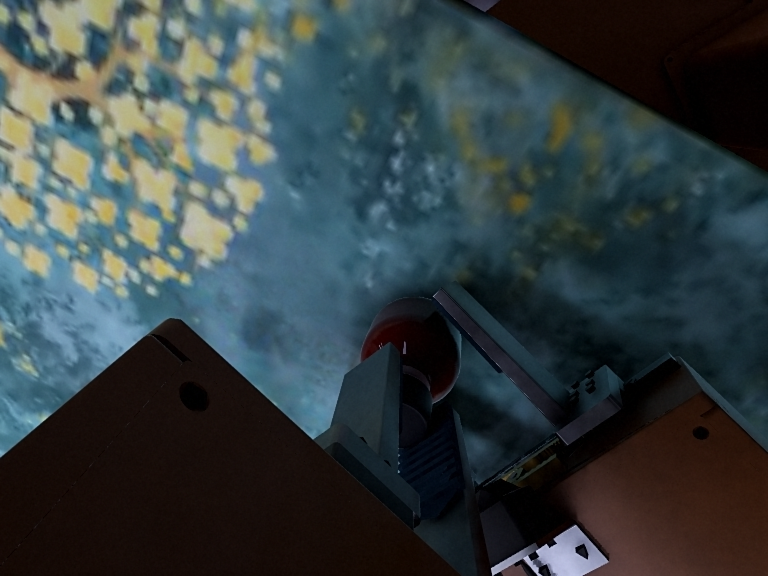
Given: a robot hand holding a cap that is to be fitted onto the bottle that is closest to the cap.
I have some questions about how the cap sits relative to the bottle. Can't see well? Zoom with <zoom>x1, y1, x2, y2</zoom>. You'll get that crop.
<zoom>350, 340, 450, 440</zoom>
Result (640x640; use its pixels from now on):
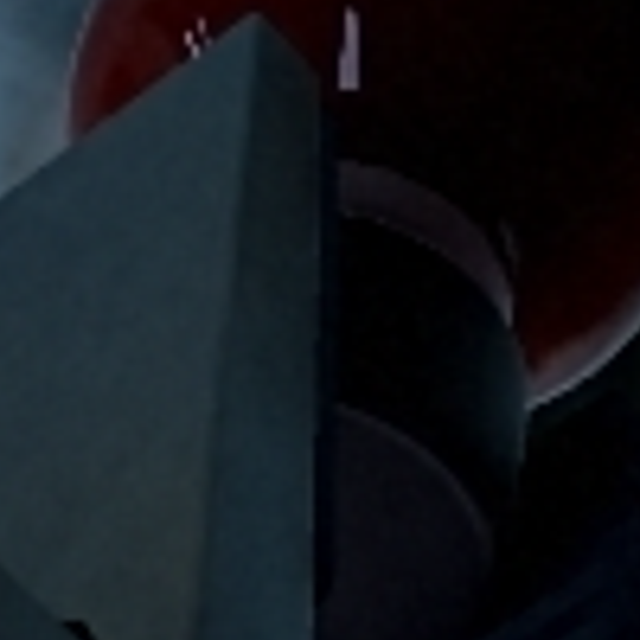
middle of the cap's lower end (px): x=315, y=374
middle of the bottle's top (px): x=331, y=359
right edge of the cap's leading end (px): x=525, y=424
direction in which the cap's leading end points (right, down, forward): [0.16, -0.46, 0.87]
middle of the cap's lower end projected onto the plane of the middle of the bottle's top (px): x=325, y=332

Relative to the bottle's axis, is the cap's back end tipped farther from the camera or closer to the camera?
farther

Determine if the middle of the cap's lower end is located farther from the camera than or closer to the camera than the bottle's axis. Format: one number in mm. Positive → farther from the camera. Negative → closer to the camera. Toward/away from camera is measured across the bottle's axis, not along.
-1.9
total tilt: 6 deg
